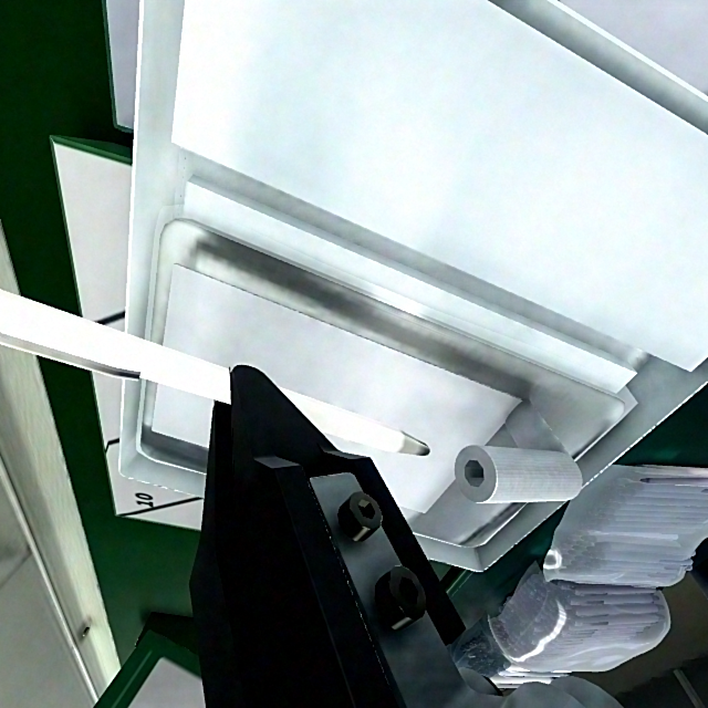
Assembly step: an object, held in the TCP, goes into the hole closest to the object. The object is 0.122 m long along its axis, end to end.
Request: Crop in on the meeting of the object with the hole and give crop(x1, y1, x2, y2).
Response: crop(350, 370, 550, 570)
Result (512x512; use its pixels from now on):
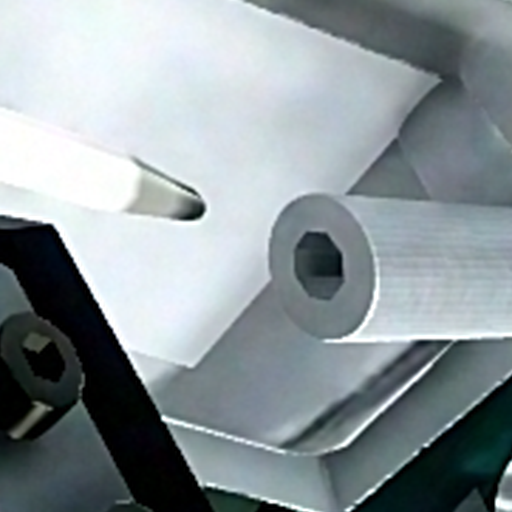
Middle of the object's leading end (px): [198, 208]
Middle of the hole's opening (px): [317, 265]
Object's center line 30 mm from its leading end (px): [8, 146]
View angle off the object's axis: 46 deg
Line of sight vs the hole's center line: 43 deg
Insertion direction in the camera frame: [0.89, 0.18, 0.42]
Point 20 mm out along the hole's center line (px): [207, 262]
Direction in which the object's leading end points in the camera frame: [0.81, 0.37, 0.45]
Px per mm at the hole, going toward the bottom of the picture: 7.5
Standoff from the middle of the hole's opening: 0.024 m
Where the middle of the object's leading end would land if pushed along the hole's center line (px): [331, 216]

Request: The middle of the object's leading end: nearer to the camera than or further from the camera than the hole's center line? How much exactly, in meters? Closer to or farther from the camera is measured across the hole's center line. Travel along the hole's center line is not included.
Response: Nearer, 0.003 m

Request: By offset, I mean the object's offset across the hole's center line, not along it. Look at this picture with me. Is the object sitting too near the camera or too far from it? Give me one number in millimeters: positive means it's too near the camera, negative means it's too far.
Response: +3 mm

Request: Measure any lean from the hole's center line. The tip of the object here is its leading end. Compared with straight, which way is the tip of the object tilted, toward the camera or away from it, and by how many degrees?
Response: Away from the camera, 6°

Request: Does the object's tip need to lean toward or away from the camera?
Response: It needs to lean toward the camera.

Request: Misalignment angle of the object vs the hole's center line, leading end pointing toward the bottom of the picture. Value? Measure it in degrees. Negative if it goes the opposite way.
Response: +10

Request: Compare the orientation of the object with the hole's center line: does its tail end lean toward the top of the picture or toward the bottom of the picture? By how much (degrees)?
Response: Up, 10 deg
